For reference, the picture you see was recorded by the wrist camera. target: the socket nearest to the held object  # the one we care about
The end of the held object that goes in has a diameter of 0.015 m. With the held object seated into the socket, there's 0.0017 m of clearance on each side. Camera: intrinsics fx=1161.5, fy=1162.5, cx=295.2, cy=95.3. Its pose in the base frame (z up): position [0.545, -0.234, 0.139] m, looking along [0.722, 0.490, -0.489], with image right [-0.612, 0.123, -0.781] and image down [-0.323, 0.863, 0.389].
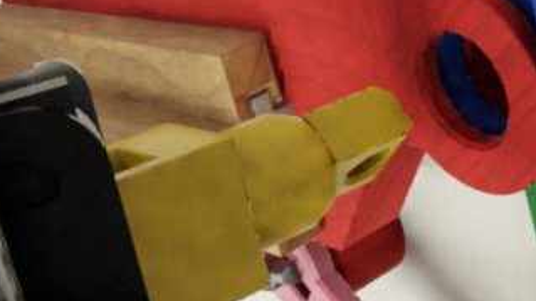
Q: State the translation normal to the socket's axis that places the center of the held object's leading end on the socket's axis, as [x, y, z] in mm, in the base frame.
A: [-5.8, -4.3, 0.0]
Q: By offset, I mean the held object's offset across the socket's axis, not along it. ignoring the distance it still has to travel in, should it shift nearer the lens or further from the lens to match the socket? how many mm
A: nearer the lens, 7 mm
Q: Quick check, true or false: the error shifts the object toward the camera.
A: False
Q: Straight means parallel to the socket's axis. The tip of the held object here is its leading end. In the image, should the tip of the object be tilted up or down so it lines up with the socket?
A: up
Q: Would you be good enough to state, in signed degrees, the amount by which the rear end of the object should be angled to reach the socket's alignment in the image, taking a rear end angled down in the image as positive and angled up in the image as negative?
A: +4°
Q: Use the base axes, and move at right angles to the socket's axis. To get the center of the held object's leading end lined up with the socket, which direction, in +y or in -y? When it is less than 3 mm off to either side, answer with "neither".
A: -y
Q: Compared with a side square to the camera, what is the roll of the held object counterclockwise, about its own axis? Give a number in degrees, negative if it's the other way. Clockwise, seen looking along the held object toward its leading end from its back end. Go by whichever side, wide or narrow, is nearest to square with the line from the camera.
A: 19
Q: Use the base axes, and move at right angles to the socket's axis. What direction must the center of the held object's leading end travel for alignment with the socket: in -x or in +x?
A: -x
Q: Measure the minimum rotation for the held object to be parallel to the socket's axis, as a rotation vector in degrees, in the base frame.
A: [-4, -2, 0]
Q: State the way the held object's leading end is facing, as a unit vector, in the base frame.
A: [-0.04, 0.07, -1.00]
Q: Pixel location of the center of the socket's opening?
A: (460, 90)
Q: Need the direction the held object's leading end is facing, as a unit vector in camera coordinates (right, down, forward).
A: [0.81, -0.32, 0.49]
